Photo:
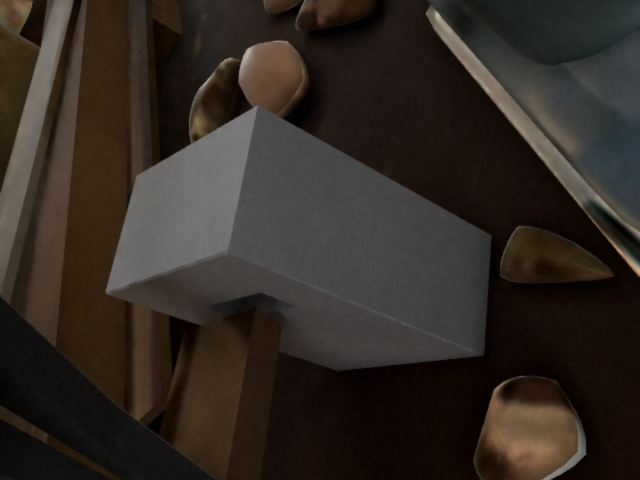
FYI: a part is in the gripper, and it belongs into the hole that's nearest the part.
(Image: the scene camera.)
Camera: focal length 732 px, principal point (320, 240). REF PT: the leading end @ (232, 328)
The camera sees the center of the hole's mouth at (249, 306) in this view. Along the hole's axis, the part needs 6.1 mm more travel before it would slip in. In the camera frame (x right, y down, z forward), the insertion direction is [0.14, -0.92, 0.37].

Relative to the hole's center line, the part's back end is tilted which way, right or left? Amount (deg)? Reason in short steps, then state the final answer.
Leading end at (232, 328)
30 mm back along its center line: (212, 428)
If it were straight, that would be at (211, 436)
The difference has a component of 0.5 px right
At about 3.83 px/mm, that's 0.5 / 3.83 = 0.1 mm
Its back end leans asin(0.1 / 30) = 0° that way
So: 0°
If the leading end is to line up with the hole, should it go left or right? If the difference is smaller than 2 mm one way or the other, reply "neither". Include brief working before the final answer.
Leading end at (232, 328), hole at (249, 306)
Gap along the axis ≈ 6.1 mm
Pushed straight in, it lands at (236, 308)
Its miss has a component of 12.4 px left
Scale that way ≈ 3.54 px/mm
Offset = 12.4 / 3.54 = 3.5 mm
So: Right
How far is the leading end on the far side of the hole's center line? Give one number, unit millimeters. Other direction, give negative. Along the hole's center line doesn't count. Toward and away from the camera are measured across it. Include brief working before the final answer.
Leading end at (232, 328), hole at (249, 306)
Gap along the axis ≈ 6.1 mm
Pushed straight in, it lands at (236, 308)
Its miss has a component of 4.1 px farther from the camera
Scale that way ≈ 0.96 px/mm
Offset = 4.1 / 0.96 = 4.3 mm
So: 4.3
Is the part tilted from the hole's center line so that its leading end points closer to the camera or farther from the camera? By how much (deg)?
Farther, 17°
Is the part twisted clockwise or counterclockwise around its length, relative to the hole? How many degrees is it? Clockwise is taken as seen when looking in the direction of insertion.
Clockwise, 11°
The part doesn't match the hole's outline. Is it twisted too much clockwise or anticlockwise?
clockwise
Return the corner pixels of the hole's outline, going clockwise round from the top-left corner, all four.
(204, 306), (260, 292), (297, 306), (239, 319)
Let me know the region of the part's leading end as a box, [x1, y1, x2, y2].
[183, 306, 282, 349]
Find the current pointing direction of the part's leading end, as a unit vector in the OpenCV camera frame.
[0.09, -0.78, 0.62]
